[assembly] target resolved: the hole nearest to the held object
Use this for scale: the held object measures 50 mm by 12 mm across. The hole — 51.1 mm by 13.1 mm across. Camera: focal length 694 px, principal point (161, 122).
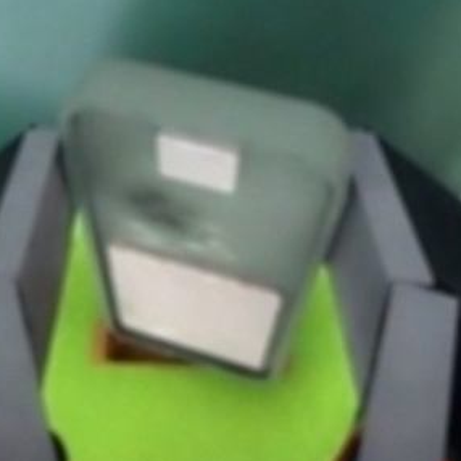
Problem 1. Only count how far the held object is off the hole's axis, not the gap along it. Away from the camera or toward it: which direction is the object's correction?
Away from the camera.
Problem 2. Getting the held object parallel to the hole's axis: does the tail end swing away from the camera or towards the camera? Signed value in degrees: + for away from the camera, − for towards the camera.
0
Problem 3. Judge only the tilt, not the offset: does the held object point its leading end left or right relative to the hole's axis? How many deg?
0°
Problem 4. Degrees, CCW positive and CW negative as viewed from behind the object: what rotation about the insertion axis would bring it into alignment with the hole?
16°
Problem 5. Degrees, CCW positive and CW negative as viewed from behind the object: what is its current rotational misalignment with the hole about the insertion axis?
-16°
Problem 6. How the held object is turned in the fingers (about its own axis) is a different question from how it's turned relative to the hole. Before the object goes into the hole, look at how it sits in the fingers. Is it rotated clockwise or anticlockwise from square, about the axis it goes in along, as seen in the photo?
It's rotated clockwise from square.
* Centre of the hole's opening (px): (190, 342)
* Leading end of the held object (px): (194, 342)
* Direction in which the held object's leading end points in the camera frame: [0.02, 0.60, 0.80]
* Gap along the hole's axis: 5 mm
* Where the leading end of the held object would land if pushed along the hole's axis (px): (194, 348)
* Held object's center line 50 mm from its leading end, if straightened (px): (198, 270)
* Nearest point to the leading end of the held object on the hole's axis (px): (191, 337)
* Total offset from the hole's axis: 2 mm
